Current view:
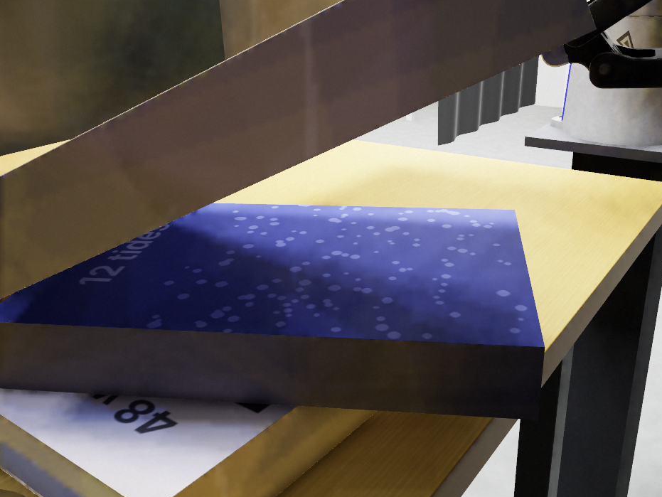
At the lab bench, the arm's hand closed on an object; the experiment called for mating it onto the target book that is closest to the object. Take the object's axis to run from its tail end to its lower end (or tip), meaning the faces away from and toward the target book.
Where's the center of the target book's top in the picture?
(290, 256)
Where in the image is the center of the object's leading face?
(287, 144)
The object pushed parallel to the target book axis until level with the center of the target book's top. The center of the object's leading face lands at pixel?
(295, 267)
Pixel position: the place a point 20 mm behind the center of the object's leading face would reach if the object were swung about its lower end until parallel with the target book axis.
(284, 101)
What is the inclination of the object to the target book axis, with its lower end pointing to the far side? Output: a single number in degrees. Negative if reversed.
-8
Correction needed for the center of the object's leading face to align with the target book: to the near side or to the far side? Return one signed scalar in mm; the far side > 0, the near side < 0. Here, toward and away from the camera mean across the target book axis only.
15
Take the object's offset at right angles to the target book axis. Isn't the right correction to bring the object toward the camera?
No
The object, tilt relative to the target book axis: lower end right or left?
Right
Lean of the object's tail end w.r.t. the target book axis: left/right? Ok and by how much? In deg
23° left
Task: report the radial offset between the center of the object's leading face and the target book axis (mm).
15
